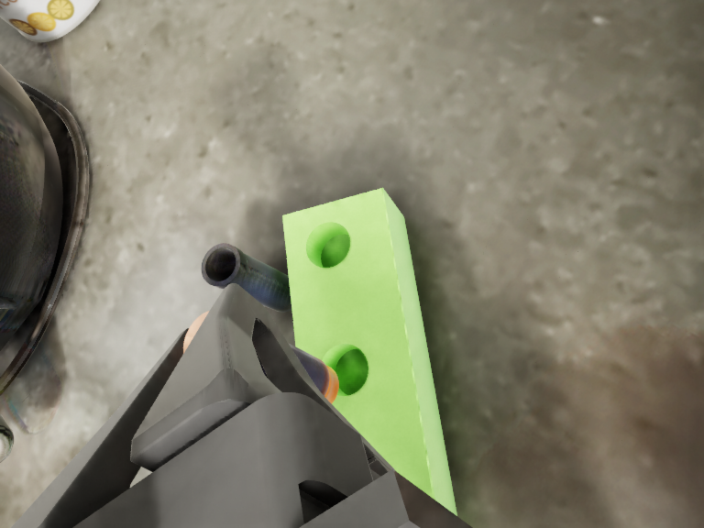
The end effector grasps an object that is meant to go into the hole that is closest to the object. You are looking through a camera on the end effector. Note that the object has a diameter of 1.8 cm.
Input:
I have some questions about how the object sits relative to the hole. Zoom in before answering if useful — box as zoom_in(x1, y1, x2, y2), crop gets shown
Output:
zoom_in(220, 300, 400, 480)
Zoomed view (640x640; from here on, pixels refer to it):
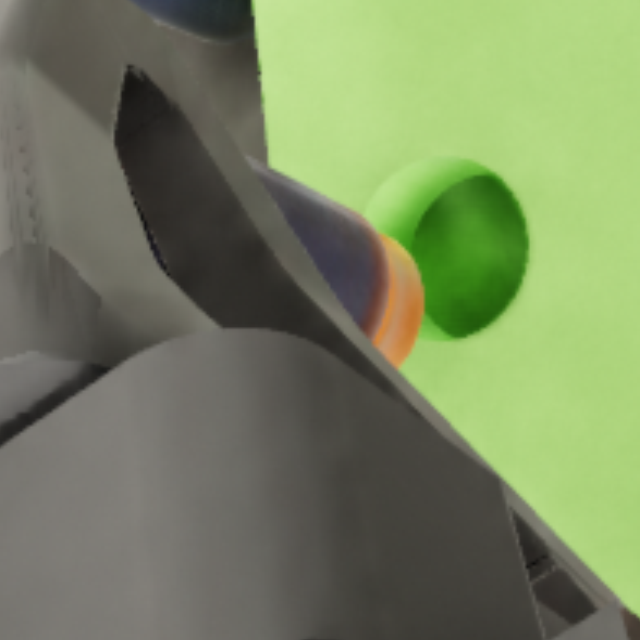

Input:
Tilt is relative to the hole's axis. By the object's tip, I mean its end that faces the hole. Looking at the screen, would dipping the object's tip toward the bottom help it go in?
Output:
No

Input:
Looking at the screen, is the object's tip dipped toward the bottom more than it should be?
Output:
Yes

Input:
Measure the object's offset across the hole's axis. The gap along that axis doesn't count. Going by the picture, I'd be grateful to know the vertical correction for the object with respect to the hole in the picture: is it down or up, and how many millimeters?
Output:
Up, 8.2 mm

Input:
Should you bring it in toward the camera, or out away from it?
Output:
In toward the camera

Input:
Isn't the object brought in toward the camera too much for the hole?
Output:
No

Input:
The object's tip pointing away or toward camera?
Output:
toward
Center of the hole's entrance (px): (441, 247)
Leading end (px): (353, 314)
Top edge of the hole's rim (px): (457, 156)
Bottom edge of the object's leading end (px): (330, 398)
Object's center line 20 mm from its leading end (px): (235, 262)
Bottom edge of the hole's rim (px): (424, 340)
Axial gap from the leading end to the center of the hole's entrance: 18.5 mm
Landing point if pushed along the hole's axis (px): (420, 323)
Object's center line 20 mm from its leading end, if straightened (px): (267, 303)
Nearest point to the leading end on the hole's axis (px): (376, 232)
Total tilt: 15°
